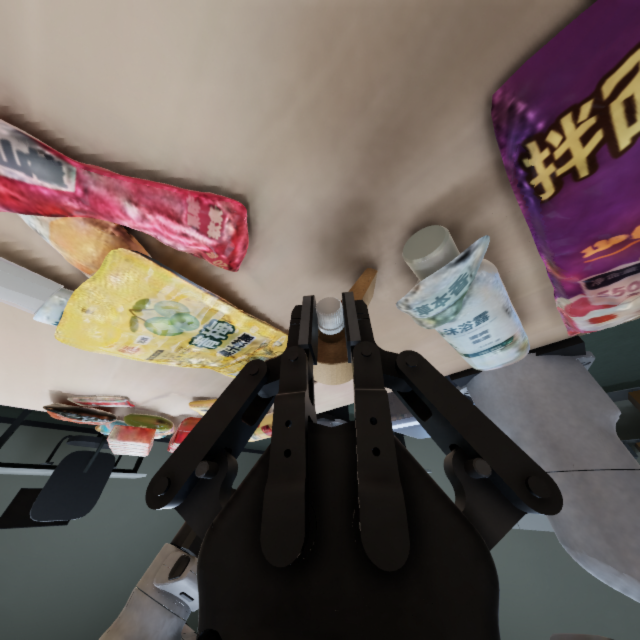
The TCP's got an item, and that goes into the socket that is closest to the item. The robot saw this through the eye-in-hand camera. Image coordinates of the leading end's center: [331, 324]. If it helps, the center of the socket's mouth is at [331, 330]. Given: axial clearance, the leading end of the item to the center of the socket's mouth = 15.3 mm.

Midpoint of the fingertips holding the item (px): [329, 311]
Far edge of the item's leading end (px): [331, 314]
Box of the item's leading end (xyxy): [317, 314, 345, 335]
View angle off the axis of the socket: 37 deg
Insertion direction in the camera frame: [0.06, 0.64, 0.77]
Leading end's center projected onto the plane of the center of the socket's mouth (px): [331, 337]
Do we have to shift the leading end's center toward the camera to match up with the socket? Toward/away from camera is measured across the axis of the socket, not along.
No
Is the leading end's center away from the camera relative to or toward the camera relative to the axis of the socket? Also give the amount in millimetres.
Toward, 6.3 mm
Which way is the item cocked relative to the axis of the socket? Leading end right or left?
Right
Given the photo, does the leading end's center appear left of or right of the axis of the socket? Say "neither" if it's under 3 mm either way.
neither
